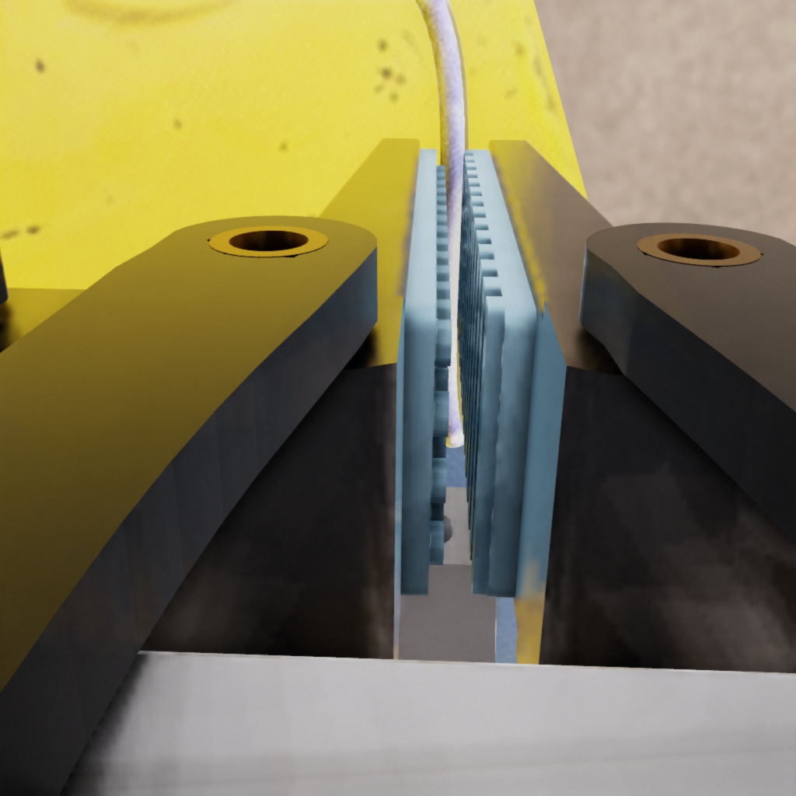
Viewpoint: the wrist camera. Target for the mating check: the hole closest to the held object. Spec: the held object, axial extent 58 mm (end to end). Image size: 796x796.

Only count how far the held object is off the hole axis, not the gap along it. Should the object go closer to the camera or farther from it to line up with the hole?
Farther

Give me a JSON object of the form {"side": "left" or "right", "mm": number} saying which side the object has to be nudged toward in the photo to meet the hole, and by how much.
{"side": "left", "mm": 4.3}

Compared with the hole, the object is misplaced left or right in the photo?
Right

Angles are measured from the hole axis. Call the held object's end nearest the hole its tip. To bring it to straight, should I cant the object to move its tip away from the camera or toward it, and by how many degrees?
Tip away from the camera, 12°
